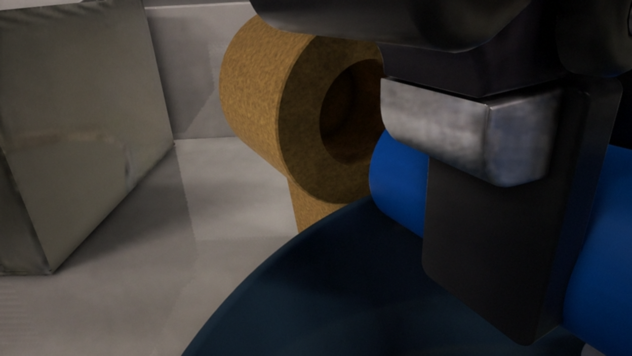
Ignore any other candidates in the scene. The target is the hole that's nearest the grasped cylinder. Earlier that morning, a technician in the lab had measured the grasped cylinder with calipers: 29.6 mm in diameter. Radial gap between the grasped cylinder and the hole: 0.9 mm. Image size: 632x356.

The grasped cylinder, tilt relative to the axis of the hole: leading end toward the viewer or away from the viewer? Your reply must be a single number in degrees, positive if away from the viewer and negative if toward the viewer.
+0.8
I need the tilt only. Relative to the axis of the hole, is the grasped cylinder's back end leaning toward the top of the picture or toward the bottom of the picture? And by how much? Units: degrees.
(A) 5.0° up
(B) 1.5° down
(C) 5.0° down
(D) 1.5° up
D
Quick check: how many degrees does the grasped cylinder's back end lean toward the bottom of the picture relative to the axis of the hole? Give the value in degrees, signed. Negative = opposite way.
-1.5
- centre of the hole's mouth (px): (366, 115)
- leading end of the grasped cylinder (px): (416, 162)
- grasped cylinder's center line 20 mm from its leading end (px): (485, 191)
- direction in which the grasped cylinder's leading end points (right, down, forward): [-0.50, -0.33, 0.80]
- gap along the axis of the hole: 24.8 mm
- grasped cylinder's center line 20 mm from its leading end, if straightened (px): (485, 194)
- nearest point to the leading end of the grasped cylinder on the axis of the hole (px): (427, 139)
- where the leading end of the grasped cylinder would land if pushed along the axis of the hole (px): (357, 134)
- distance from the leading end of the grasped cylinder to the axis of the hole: 5.9 mm
